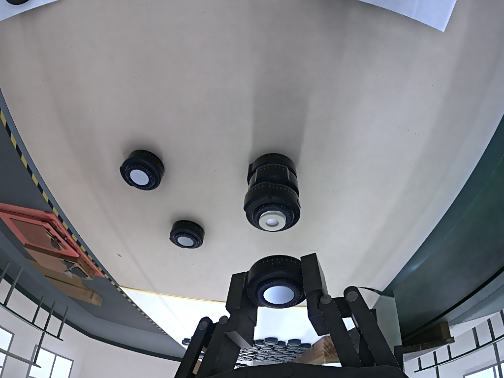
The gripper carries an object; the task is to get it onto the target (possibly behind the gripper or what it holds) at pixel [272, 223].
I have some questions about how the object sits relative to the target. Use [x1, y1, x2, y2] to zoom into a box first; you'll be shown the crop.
[210, 190, 350, 330]
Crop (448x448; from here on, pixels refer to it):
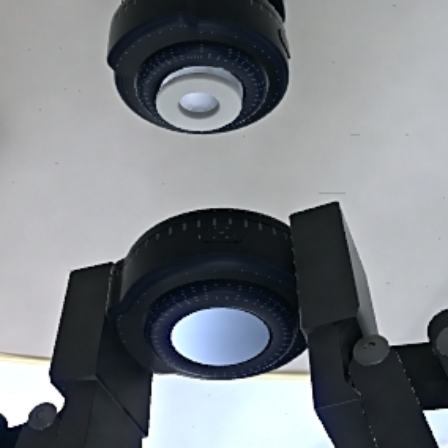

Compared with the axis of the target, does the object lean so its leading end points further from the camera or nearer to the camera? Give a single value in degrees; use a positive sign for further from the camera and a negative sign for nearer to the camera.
15

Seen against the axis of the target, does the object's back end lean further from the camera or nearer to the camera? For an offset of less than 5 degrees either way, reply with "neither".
nearer

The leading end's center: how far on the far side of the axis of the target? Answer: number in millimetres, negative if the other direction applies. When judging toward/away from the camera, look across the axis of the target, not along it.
7
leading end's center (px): (214, 276)
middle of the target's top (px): (198, 106)
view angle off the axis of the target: 52 degrees
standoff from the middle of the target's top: 27 mm
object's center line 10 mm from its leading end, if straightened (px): (213, 336)
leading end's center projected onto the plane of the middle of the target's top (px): (216, 133)
